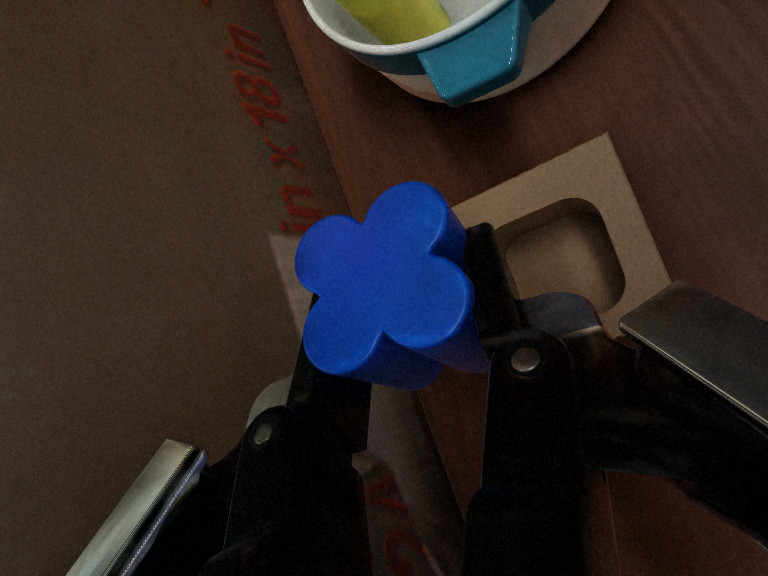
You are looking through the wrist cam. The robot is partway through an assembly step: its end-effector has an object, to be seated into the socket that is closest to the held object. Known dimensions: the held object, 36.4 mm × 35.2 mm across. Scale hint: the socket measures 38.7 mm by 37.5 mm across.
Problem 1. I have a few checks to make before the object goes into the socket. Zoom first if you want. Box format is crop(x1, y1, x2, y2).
crop(318, 80, 768, 530)
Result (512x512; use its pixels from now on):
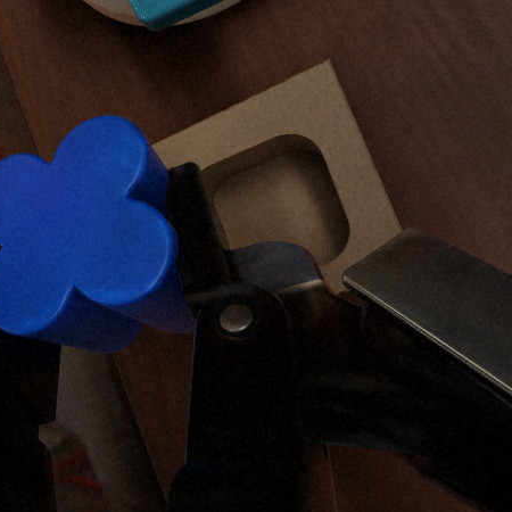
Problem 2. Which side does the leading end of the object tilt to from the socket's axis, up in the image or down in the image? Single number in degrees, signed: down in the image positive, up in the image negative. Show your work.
Leading end at (134, 271)
30 mm back along its center line: (83, 237)
If it were straight, that would be at (65, 274)
The difference has a component of 38.4 px up in the image
At about 5.2 px/mm, that's 38.4 / 5.2 = 7.4 mm
Its back end leans asin(7.4 / 30) = 14° that way, so its leading end points down in the image
Answer: 14
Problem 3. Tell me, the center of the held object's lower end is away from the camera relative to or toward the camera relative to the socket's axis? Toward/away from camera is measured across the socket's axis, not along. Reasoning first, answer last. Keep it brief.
Leading end at (134, 271), socket at (262, 212)
Gap along the axis ≈ 36.0 mm
Pushed straight in, it lands at (186, 269)
Its miss has a component of 68.3 px away from the camera
Scale that way ≈ 3.42 px/mm
Offset = 68.3 / 3.42 = 20.0 mm
Answer: Away
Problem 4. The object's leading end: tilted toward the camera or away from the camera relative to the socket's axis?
Away
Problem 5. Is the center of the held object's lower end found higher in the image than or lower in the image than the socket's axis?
Lower
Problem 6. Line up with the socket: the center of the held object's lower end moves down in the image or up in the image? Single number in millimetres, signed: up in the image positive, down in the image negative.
19.0
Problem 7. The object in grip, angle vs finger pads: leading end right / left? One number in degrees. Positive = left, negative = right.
0
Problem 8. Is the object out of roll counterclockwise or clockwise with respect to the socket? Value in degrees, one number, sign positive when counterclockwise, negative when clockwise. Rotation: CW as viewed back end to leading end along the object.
1
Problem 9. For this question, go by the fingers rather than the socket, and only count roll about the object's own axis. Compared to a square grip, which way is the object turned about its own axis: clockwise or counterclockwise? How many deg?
0°
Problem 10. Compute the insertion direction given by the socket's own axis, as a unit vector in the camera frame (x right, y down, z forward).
[0.54, 0.04, 0.84]
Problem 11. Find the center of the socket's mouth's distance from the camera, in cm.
15.0 cm
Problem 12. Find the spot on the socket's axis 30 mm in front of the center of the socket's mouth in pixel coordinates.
(232, 201)
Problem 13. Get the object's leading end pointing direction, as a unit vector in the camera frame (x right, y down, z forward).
[0.43, 0.28, 0.86]
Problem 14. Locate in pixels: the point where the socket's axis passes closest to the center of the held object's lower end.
(225, 198)
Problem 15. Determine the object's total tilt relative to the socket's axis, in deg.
15°
